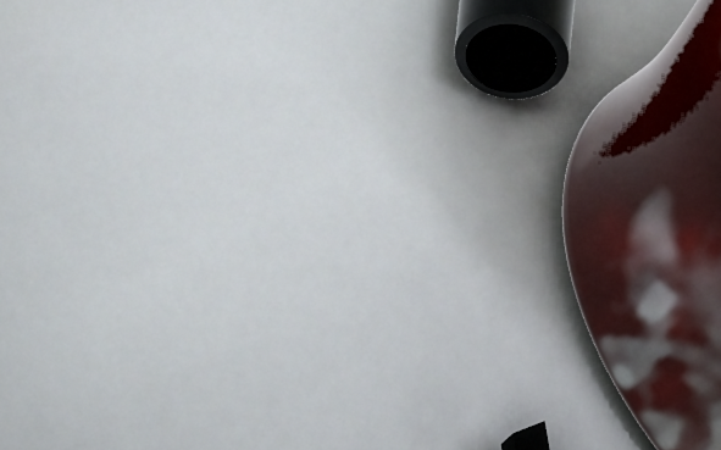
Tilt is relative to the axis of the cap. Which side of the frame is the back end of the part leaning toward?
Right
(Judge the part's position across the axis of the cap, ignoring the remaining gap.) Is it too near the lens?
No
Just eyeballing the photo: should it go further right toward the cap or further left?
It should go further left.
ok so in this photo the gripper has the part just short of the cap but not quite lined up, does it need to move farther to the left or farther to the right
farther to the left
